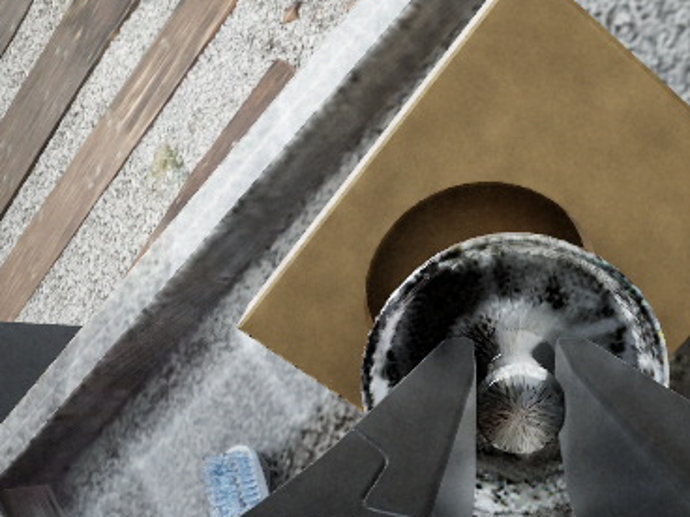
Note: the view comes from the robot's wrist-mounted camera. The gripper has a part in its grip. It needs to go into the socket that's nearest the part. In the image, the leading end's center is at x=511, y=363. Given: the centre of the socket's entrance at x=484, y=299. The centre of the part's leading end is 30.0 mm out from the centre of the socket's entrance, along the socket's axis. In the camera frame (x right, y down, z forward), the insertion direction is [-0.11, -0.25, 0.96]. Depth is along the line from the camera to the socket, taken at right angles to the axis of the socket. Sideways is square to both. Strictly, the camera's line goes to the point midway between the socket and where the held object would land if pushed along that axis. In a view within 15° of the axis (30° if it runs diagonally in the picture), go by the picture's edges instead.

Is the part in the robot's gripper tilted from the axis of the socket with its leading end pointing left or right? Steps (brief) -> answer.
Leading end at x=511, y=363
10 mm back along its center line: x=516, y=392
If it were straight, that would be at x=522, y=392
The difference has a component of 5.8 px left
At about 7.05 px/mm, that's 5.8 / 7.05 = 0.8 mm
Its rear end leans asin(0.8 / 10) = 5° that way, so its leading end points right
Answer: Right
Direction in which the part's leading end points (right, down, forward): [-0.02, -0.25, 0.97]
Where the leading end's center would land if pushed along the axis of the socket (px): x=486, y=300
